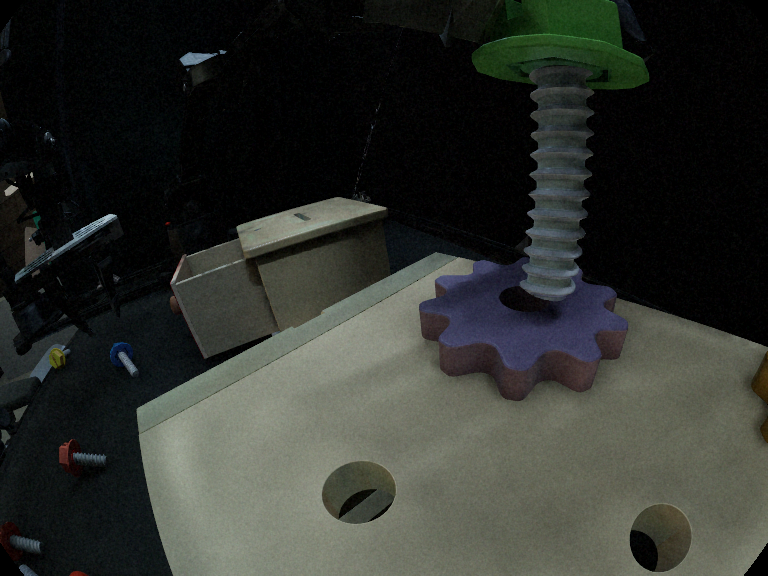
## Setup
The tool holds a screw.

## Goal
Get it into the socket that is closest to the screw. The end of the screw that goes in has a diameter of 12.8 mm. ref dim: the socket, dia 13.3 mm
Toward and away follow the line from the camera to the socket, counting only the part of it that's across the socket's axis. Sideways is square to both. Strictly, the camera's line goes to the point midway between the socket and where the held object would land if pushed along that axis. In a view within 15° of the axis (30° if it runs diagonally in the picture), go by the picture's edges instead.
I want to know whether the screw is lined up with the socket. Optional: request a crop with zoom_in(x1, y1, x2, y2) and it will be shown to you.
zoom_in(370, 60, 720, 410)
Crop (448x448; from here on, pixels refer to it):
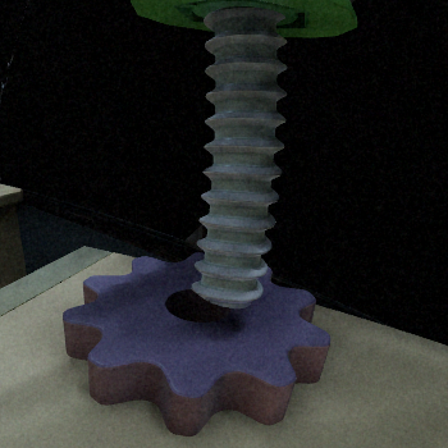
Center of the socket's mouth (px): [198, 304]
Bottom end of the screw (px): [221, 297]
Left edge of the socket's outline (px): [165, 301]
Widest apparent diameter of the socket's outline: 65 px
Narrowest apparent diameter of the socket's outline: 33 px
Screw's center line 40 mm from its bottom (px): [241, 55]
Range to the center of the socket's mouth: 8.2 cm
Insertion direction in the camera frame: [0.14, 0.89, 0.44]
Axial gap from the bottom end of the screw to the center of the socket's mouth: 0.006 m
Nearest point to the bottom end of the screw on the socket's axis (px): [200, 277]
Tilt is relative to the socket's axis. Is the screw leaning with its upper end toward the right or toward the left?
Its upper end is leaning toward the right.
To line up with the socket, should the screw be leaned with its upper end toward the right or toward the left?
Its upper end should be leaned toward the left.
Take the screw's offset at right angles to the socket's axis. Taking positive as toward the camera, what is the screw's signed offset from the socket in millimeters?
+7 mm
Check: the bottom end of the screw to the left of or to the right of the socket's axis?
Right
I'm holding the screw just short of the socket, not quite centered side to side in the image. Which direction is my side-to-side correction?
Leftward.
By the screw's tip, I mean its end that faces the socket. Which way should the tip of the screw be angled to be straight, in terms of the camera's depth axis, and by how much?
Away from the camera, 3°
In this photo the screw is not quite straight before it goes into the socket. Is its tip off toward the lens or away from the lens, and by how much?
Toward the lens, 3°
